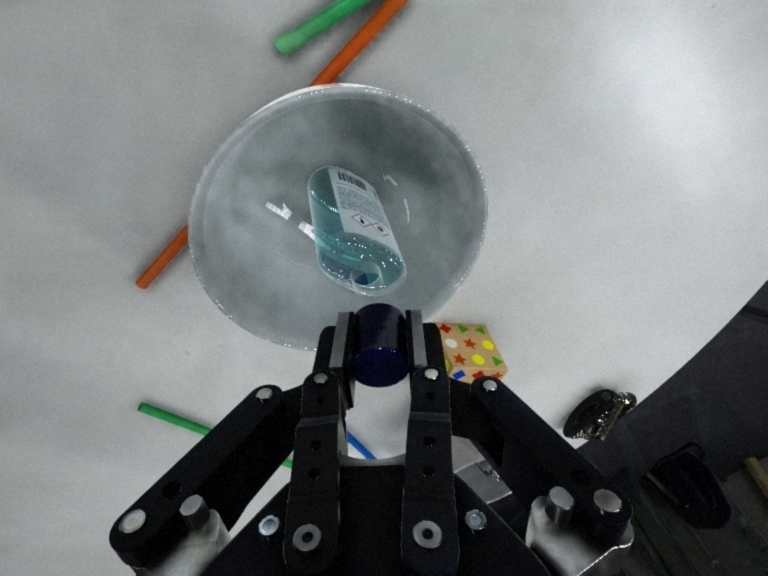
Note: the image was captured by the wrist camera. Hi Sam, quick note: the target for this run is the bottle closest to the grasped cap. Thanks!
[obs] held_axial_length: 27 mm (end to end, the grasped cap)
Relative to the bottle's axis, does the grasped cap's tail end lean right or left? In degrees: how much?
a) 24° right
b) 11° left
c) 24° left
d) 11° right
b
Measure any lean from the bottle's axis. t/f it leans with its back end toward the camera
true
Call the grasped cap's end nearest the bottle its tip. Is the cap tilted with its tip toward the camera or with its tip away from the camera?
It's tilted 2° with its tip away from the camera.
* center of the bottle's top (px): (365, 273)
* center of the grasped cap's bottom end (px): (379, 322)
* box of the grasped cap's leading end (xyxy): [352, 302, 405, 341]
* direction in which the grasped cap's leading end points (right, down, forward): [-0.01, -0.64, 0.77]
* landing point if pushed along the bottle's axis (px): (365, 274)
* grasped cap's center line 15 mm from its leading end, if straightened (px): (385, 347)
